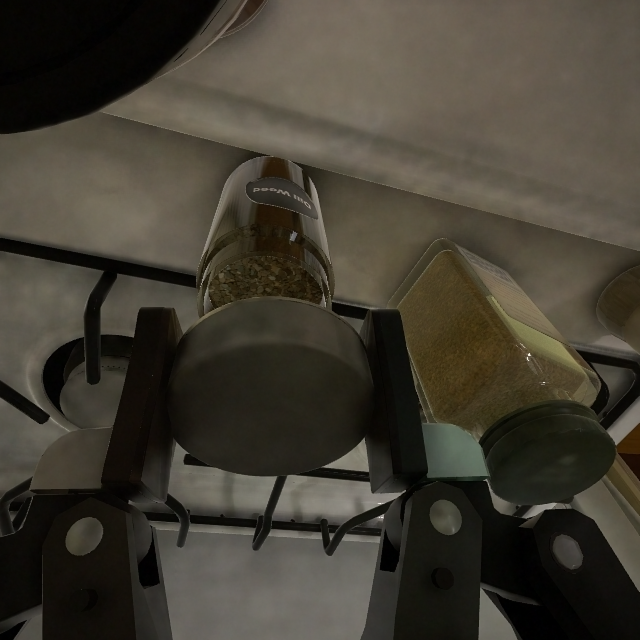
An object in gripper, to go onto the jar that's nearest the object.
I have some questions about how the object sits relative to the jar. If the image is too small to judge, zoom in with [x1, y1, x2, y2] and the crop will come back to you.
[100, 170, 430, 500]
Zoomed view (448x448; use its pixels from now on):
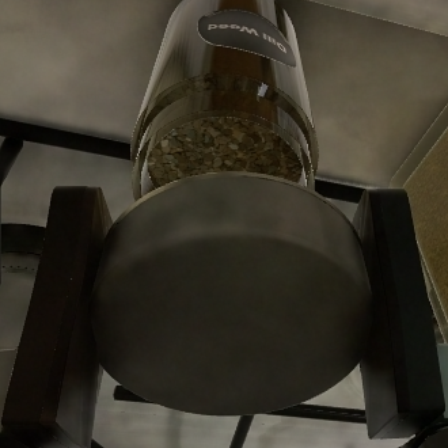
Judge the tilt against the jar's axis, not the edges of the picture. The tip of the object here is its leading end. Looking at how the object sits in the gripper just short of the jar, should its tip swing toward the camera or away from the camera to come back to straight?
Its tip should swing 3° away from the camera.
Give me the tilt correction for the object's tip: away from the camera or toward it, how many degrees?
Away from the camera, 3°
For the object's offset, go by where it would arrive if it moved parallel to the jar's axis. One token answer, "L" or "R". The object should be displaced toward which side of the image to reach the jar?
L
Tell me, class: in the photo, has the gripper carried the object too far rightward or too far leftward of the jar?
It has carried it too far rightward.
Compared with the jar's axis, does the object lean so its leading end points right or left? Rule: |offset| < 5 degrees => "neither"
neither
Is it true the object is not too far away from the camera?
Yes
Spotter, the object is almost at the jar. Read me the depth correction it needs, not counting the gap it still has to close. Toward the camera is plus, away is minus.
-2.5 mm
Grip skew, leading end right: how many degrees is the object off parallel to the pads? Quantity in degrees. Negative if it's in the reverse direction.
0
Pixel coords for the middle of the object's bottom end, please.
(235, 276)
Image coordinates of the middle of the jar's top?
(224, 191)
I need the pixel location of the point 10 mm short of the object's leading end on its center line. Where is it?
(234, 321)
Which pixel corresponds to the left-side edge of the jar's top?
(131, 188)
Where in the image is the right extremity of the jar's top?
(315, 195)
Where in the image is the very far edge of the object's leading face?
(231, 357)
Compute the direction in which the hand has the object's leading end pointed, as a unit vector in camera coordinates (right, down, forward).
[-0.08, -0.62, 0.78]
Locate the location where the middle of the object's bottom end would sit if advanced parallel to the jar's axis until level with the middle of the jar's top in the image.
(236, 182)
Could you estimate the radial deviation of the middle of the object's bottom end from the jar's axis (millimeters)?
3.5
